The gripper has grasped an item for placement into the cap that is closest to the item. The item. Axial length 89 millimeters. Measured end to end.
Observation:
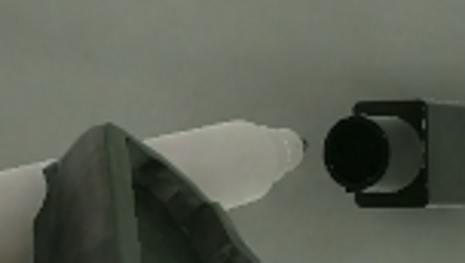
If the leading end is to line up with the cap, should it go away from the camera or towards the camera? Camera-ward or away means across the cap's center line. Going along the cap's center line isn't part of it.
Towards
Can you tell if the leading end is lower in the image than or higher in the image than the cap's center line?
Higher
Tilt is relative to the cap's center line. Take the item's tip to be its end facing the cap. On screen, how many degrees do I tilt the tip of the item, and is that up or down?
6°, down
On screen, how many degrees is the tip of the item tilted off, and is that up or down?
6°, up
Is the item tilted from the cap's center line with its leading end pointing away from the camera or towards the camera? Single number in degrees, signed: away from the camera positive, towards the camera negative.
+5
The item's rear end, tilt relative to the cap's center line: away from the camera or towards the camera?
Towards
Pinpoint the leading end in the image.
(301,144)
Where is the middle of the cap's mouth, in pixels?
(355,152)
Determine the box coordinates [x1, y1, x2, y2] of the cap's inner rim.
[328, 122, 382, 183]
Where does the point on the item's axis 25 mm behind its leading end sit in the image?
(215,167)
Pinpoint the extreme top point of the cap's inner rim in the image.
(356,122)
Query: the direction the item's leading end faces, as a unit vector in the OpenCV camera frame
[0.43, 0.01, 0.90]
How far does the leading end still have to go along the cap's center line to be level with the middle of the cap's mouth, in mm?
8.8 mm
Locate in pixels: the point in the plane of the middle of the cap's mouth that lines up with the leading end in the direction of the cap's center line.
(333,146)
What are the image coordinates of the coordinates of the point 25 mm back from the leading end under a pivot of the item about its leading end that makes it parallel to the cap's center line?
(196,141)
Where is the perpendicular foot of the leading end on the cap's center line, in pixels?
(323,152)
